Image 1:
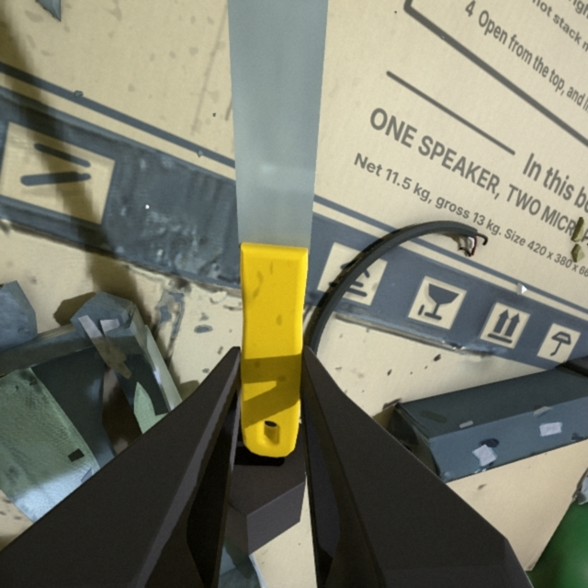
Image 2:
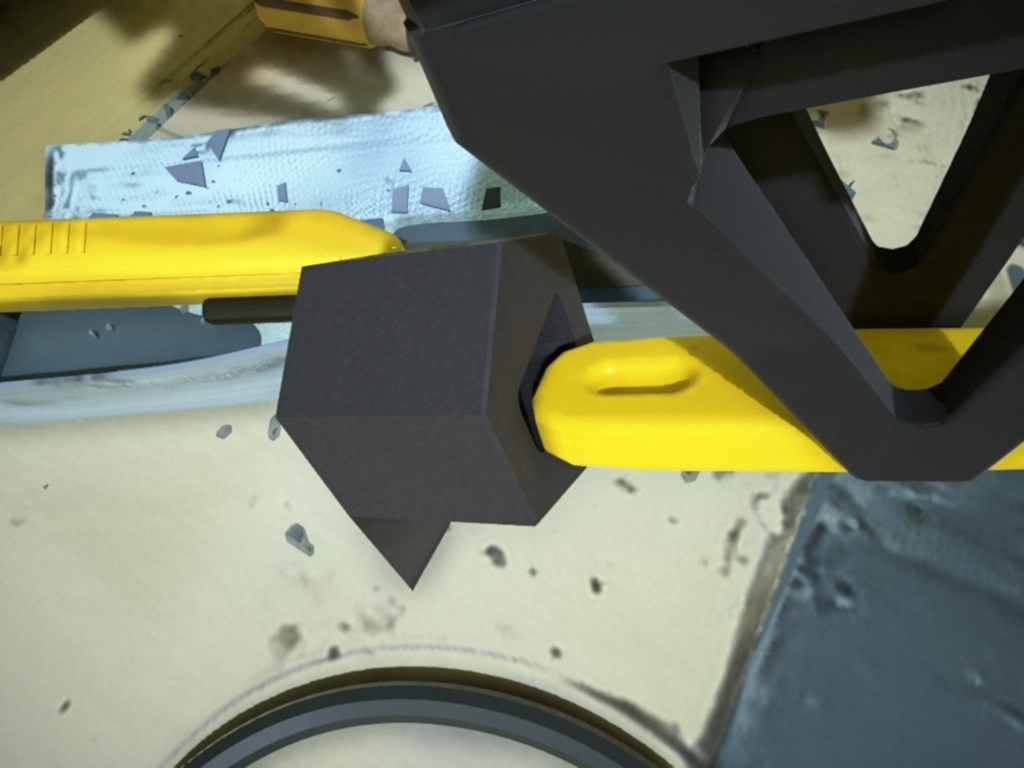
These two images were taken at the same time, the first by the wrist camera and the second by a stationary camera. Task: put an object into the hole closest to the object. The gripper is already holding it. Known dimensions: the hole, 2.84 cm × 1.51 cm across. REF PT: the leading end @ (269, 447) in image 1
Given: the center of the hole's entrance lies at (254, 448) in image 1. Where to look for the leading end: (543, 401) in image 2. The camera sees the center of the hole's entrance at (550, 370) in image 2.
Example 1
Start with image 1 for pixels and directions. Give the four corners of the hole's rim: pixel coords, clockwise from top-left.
(226, 432), (285, 434), (284, 466), (220, 464)

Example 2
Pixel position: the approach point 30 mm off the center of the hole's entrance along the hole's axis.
(253, 406)

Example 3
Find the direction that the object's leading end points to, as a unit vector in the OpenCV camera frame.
[-0.06, 0.85, 0.52]

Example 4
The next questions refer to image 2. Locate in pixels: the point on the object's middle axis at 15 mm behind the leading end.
(630, 400)

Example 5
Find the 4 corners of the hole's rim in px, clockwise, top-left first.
(557, 287), (578, 349), (541, 461), (514, 398)

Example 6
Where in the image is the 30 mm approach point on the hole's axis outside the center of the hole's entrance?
(726, 364)

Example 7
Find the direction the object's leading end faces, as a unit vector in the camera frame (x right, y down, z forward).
[-0.91, 0.02, 0.41]

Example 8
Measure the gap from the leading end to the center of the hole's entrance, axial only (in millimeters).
0.4 mm

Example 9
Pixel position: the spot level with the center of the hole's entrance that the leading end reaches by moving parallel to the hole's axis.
(541, 401)

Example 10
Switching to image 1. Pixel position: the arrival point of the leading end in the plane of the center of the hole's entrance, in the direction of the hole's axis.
(269, 448)

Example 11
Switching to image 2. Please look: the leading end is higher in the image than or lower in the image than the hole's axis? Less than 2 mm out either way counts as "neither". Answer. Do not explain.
Lower

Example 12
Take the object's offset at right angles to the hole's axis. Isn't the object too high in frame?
No

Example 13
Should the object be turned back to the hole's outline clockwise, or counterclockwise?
counterclockwise

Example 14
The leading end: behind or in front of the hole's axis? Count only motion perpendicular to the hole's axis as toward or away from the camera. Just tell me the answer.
In front

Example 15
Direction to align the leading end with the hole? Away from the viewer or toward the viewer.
Away
